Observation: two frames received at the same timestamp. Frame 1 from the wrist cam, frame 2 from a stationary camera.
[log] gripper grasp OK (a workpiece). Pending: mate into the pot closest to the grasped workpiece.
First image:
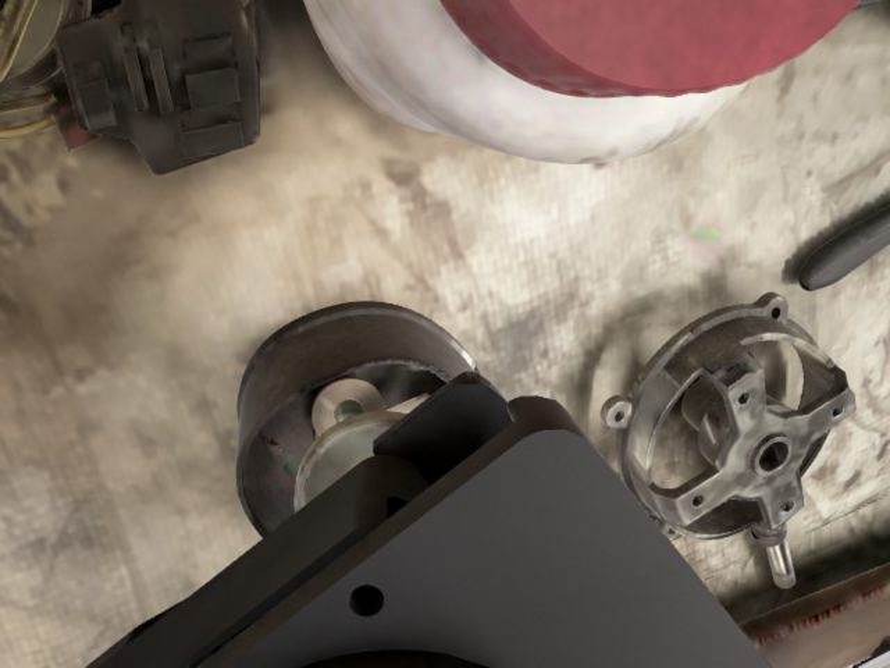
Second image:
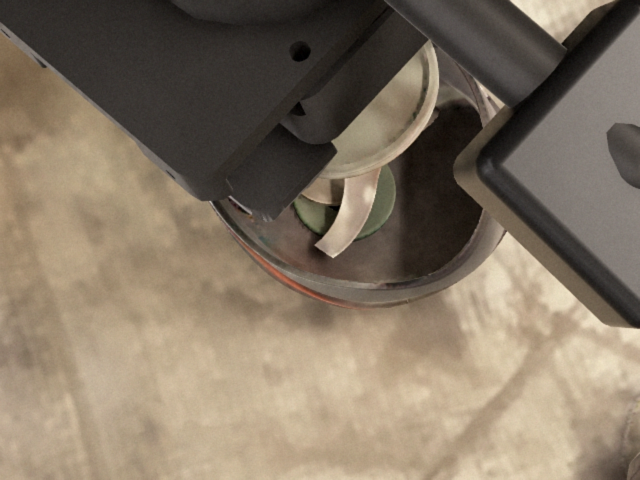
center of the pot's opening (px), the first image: (372, 481)
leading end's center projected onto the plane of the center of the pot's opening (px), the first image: (367, 453)
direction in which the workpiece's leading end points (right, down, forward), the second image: [0.11, 0.23, 0.97]
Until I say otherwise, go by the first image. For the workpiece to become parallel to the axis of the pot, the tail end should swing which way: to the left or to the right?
right
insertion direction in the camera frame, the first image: [-0.28, -0.31, 0.91]
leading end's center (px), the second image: (342, 87)
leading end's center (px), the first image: (382, 489)
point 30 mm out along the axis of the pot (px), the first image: (395, 540)
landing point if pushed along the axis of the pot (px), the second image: (337, 115)
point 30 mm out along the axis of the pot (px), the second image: (357, 110)
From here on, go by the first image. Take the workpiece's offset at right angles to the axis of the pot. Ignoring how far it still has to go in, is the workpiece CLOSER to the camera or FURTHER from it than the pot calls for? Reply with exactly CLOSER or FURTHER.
CLOSER
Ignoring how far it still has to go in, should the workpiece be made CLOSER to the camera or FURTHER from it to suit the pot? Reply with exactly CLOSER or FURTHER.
FURTHER
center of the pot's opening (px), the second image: (348, 150)
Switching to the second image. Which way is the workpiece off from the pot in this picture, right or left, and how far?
Left, 4.2 mm
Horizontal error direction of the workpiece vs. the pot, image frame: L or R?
L
